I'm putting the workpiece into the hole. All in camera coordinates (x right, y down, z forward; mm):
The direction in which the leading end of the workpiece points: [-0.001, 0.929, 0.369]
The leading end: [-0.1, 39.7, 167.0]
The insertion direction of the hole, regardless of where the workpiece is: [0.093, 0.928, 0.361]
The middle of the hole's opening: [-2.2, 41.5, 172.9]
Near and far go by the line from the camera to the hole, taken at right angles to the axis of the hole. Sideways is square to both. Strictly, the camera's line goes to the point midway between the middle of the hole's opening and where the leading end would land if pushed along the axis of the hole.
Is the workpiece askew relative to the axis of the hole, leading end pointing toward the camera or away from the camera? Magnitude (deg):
Away, 1°
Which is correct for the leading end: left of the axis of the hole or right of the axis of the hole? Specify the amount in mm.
Right, 2 mm
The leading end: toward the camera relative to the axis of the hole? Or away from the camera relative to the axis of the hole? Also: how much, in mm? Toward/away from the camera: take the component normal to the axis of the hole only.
Toward, 5 mm
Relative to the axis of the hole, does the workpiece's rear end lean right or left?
Right
